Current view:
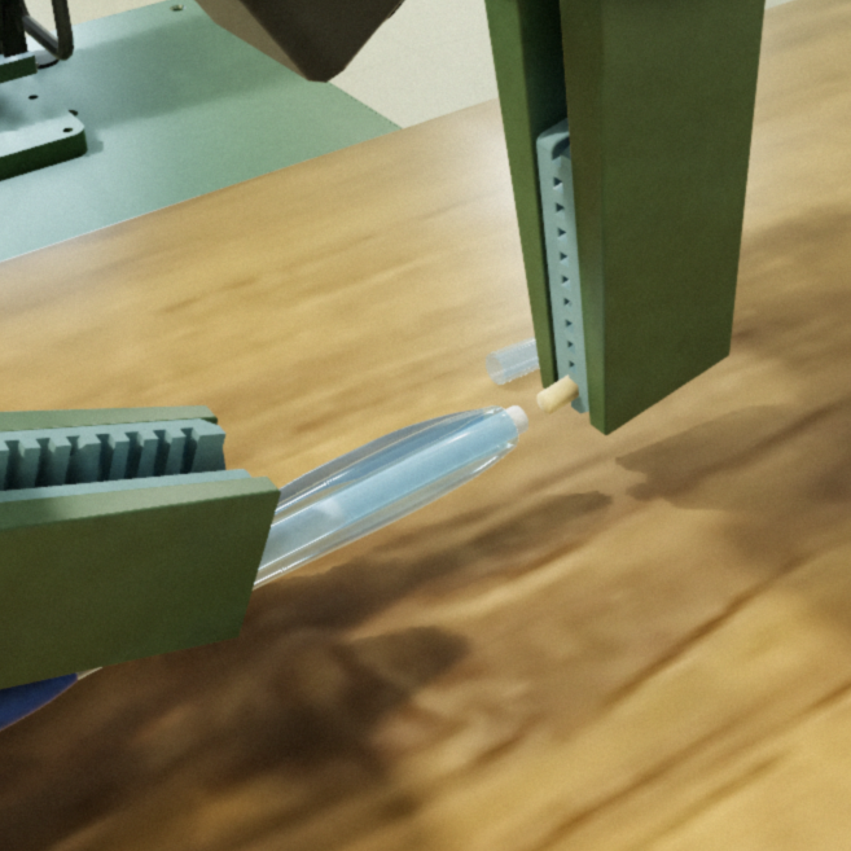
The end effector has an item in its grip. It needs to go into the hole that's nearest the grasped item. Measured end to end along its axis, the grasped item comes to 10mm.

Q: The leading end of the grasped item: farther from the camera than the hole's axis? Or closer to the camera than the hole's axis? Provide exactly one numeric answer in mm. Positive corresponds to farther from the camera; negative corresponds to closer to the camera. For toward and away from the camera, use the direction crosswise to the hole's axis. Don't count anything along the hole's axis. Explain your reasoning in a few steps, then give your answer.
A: Leading end at [543, 404], hole at [520, 418]
Gap along the axis ≈ 2.9 mm
Pushed straight in, it lands at [527, 412]
Its miss has a component of 8.7 px closer to the camera
Scale that way ≈ 3.2 px/mm
Offset = 8.7 / 3.2 = 2.7 mm
Final answer: -2.7

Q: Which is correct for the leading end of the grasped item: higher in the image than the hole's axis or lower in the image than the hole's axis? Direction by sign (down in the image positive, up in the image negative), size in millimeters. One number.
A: -0.2
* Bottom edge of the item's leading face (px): [550, 414]
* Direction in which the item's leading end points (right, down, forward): [-0.84, 0.51, -0.18]
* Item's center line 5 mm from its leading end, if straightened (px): [570, 390]
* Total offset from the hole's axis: 2.7 mm
